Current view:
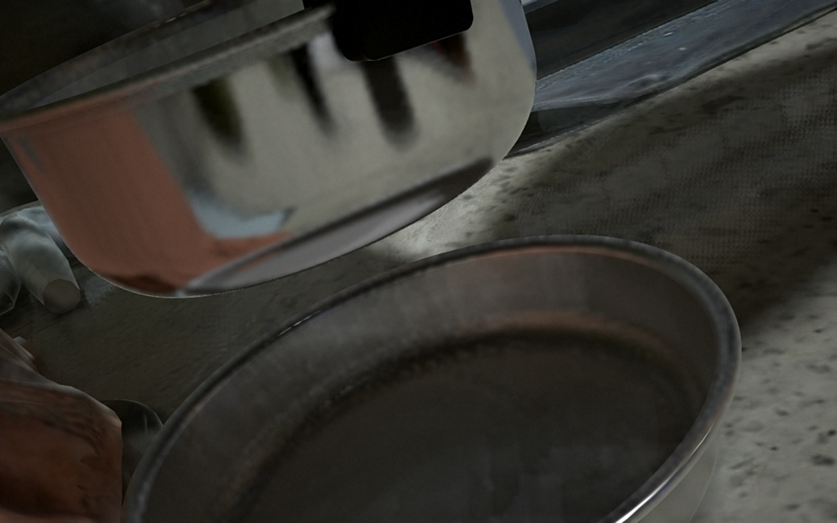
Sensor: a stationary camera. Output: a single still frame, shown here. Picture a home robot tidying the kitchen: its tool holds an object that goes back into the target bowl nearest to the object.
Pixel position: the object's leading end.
[323, 191]
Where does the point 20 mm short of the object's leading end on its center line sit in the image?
[287, 106]
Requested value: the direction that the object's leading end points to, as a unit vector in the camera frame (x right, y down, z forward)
[0.34, 0.86, 0.37]
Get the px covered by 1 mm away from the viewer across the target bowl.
2.3
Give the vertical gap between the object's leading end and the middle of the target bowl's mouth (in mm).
40.8 mm
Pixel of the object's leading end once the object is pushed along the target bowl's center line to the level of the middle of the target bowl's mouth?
[389, 347]
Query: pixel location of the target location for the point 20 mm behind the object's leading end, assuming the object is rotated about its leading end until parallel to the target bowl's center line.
[288, 106]
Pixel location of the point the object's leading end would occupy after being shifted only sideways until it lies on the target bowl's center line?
[343, 217]
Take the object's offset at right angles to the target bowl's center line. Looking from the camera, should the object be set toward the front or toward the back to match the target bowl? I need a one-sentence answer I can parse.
It should be set toward the front.
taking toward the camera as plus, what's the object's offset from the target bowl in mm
-21.6 mm
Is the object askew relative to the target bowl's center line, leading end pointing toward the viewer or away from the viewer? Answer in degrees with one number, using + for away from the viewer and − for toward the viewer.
-1
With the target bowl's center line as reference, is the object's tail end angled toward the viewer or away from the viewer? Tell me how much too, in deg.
away, 1°
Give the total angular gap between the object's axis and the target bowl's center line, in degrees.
1°
